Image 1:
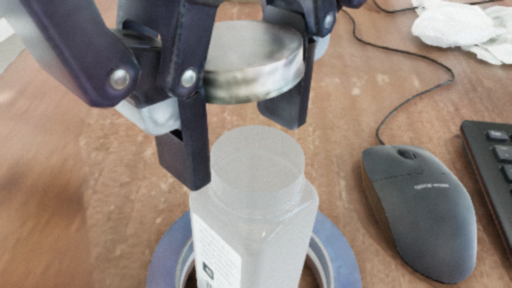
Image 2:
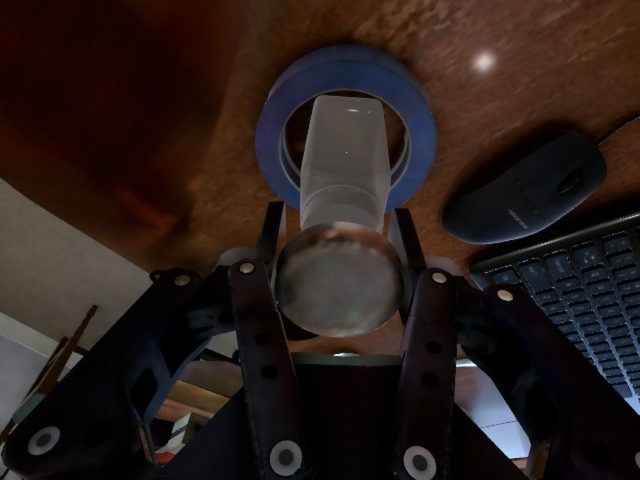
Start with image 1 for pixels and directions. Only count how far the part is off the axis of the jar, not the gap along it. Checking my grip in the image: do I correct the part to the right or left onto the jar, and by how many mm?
Right, 8.8 mm

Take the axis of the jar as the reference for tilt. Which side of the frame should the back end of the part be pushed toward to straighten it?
Right

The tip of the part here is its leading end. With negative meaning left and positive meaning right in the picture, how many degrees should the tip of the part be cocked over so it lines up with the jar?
-7°

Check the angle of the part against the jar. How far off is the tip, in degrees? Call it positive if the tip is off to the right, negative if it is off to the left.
+7°

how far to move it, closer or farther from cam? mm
closer, 7.1 mm

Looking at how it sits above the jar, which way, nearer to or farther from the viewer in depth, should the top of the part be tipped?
Toward the viewer
